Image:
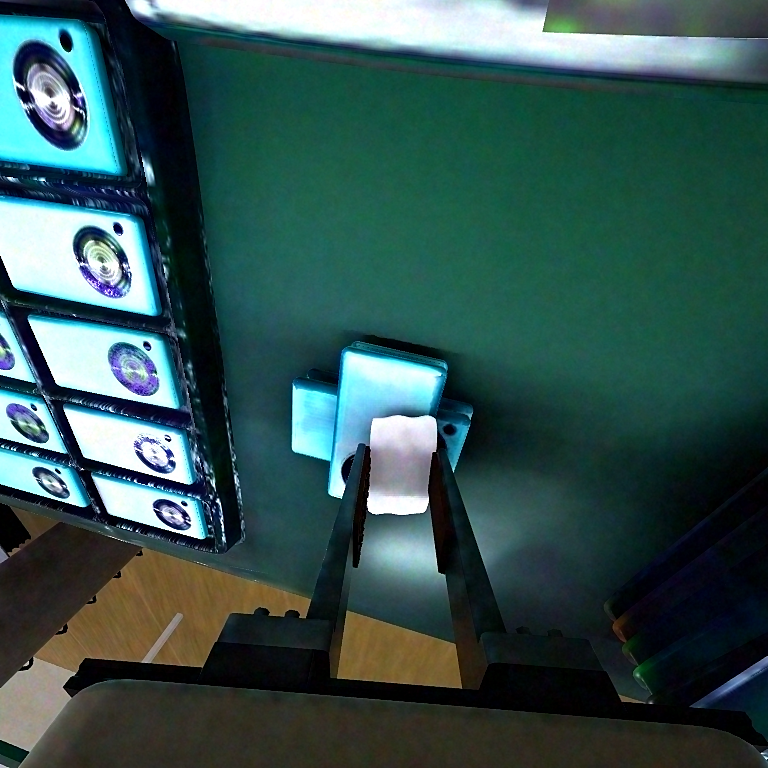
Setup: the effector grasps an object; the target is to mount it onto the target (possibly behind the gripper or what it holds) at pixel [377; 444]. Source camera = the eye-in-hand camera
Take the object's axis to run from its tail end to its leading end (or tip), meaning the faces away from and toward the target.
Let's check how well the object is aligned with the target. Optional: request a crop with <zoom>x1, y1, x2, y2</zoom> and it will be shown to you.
<zoom>280, 240, 570, 530</zoom>
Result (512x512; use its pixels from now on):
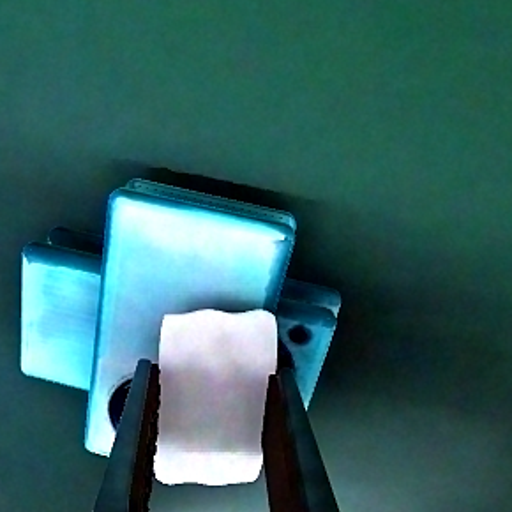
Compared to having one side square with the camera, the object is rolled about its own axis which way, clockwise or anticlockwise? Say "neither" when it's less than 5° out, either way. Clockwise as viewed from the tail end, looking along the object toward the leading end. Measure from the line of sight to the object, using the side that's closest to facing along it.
clockwise
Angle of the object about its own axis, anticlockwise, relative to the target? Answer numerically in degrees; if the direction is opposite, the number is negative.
6.4
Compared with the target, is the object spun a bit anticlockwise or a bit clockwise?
anticlockwise
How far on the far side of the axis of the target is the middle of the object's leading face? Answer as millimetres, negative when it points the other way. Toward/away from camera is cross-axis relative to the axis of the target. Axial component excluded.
0.5
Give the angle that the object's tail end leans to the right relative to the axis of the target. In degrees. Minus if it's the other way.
7.4
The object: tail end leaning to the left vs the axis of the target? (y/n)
no
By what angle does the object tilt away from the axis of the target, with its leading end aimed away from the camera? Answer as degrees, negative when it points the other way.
8.4
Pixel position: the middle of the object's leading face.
(214, 398)
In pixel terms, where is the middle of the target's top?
(172, 360)
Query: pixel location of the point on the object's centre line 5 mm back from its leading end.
(214, 407)
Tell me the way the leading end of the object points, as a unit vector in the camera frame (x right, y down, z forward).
[0.03, -0.31, 0.95]
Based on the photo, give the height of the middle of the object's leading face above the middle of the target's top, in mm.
11.0 mm
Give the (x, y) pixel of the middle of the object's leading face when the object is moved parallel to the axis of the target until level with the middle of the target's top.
(218, 375)
